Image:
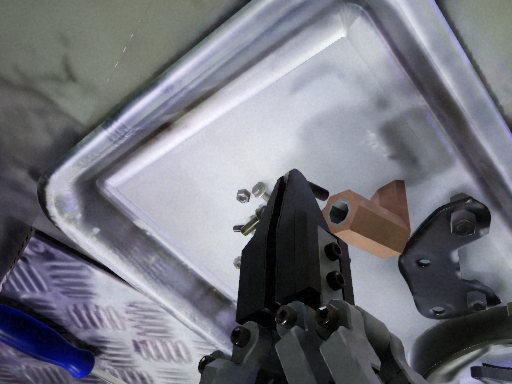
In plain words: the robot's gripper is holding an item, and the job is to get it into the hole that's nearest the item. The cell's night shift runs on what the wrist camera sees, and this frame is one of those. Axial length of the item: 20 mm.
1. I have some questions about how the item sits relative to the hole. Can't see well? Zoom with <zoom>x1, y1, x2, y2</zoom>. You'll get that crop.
<zoom>260, 140, 360, 240</zoom>
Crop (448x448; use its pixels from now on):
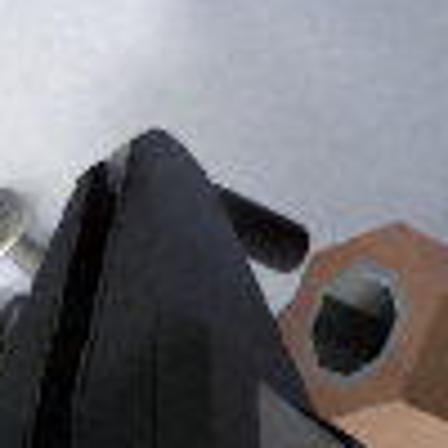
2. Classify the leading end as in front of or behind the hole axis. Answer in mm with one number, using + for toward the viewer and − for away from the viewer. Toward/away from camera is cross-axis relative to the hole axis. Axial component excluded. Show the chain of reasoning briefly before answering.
Leading end at x=293, y=250, hole at x=353, y=323
Gap along the axis ≈ 7.1 mm
Pushed straight in, it lands at x=346, y=277
Its miss has a component of 26.6 px away from the viewer
Scale that way ≈ 7.92 px/mm
Offset = 26.6 / 7.92 = 3.4 mm
Answer: -3.4
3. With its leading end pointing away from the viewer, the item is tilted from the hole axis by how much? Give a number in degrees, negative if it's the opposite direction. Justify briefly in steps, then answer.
If it were straight, the item would be seen about 49° from end-on
It's seen about 52° from end-on
Its rear end leans 52 - 49 = 3° away from the viewer, so its leading end points toward the viewer
Answer: -3
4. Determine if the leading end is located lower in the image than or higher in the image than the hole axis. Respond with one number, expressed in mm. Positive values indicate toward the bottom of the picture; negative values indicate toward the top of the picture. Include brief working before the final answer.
Leading end at x=293, y=250, hole at x=353, y=323
Gap along the axis ≈ 7.1 mm
Pushed straight in, it lands at x=346, y=277
Its miss has a component of 38.5 px toward the top of the picture
Scale that way ≈ 11.35 px/mm
Offset = 38.5 / 11.35 = 3.4 mm
Answer: -3.4
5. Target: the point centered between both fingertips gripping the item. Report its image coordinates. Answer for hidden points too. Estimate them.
x=146, y=144
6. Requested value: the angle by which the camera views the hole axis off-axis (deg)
46°
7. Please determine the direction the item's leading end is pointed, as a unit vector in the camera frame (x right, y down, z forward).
[0.80, 0.35, 0.50]
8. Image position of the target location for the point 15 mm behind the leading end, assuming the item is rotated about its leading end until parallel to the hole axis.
x=171, y=188
